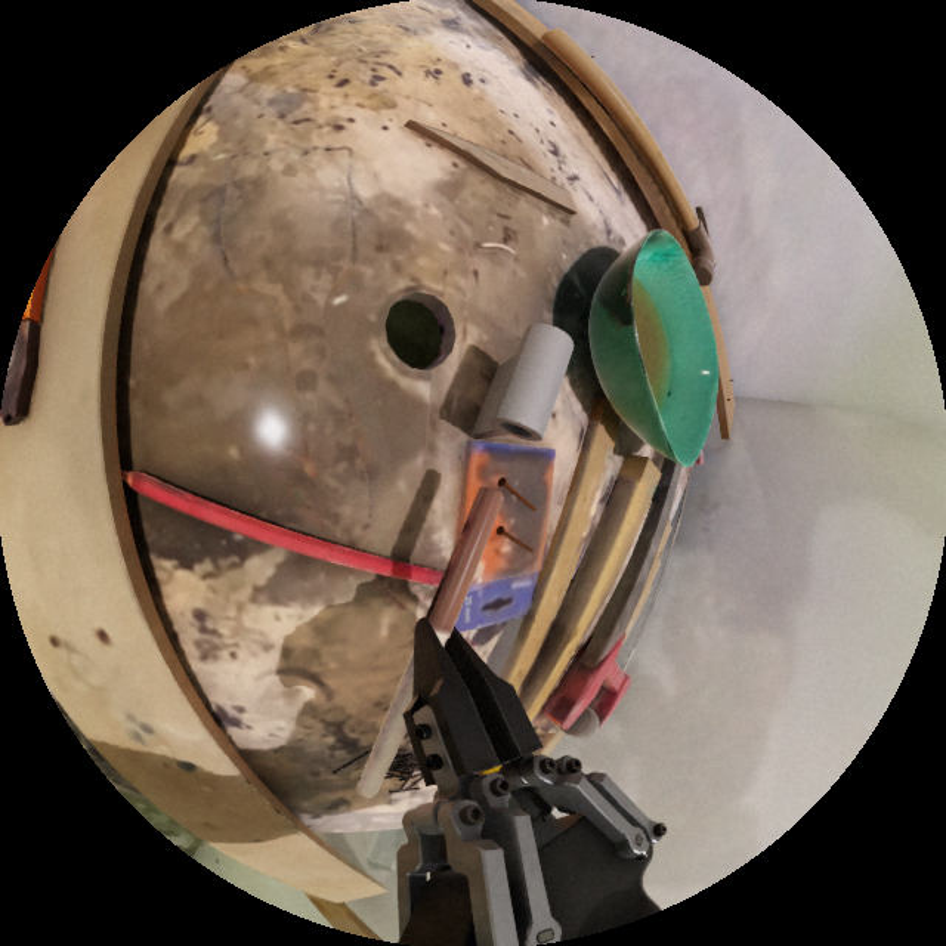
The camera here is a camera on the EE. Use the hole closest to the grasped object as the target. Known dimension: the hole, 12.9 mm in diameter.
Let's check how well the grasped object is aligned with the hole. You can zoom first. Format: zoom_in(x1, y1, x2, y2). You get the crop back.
zoom_in(360, 380, 600, 620)
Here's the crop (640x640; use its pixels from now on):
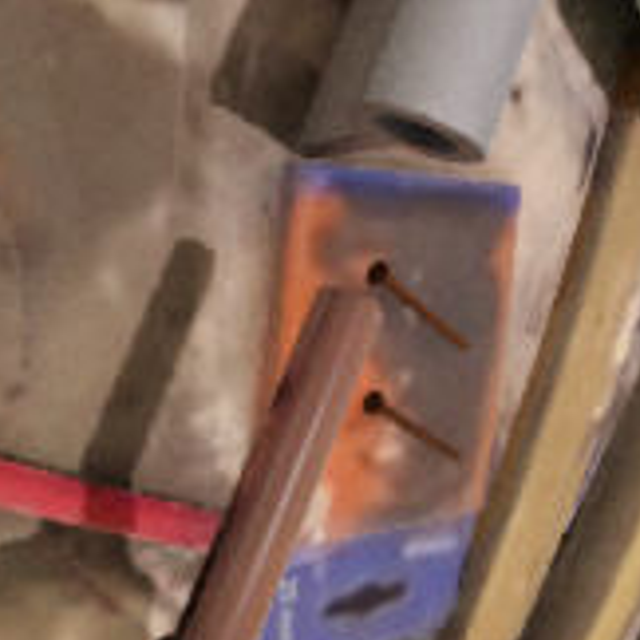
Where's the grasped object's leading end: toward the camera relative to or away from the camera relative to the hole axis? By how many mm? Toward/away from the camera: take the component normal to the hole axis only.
Can't tell exactly from this view: probably between 2.0 mm toward and 8.0 mm away. I'd look again from closer, or from another side.
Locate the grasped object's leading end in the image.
x=352, y=294
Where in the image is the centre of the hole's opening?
x=415, y=134
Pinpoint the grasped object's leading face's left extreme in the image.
x=319, y=281
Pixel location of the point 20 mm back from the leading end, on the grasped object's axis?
x=300, y=428
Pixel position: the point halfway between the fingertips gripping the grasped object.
x=186, y=635
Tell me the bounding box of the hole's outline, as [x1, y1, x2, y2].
[373, 114, 458, 152]
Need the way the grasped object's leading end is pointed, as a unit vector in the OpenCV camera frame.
[0.37, -0.92, 0.16]
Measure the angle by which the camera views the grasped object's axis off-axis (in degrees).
82
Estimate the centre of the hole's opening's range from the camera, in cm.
12.6 cm
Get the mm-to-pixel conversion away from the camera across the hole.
1.8
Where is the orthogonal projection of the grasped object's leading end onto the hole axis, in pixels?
x=355, y=294
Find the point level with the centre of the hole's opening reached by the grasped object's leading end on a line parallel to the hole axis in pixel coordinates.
x=413, y=133
